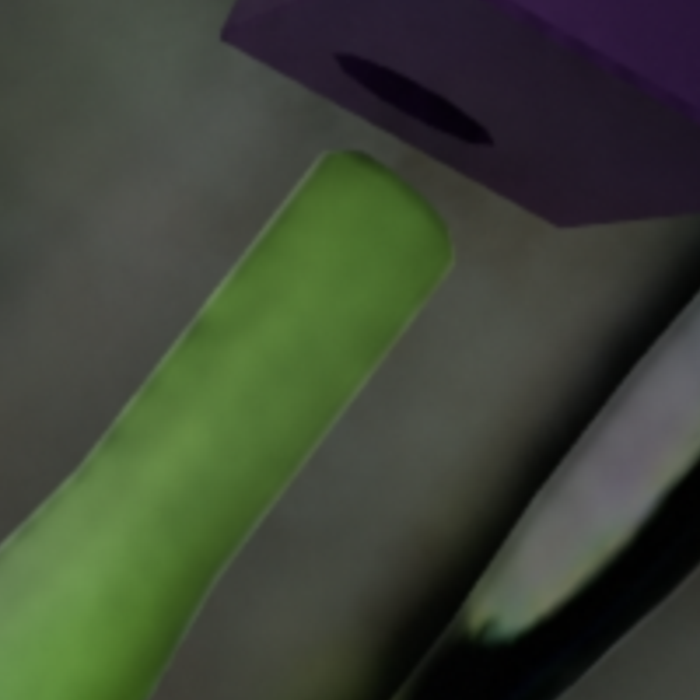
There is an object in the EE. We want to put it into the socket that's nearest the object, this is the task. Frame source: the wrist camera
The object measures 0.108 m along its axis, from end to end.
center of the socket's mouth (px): (414, 100)
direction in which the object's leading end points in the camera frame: [0.60, -0.77, 0.21]
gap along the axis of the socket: 3.8 mm
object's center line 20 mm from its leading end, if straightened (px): (275, 459)
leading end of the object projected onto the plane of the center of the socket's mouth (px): (431, 133)

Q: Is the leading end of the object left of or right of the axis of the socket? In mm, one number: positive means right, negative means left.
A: 2.0

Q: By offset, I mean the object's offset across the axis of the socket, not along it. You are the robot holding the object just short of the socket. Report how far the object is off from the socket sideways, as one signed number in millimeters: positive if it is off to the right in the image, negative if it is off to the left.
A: +2.0 mm

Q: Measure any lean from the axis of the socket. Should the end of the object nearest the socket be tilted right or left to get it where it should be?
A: left

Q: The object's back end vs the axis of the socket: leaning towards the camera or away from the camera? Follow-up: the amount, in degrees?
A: 1.0 deg towards

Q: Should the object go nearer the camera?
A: Yes

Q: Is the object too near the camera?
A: No
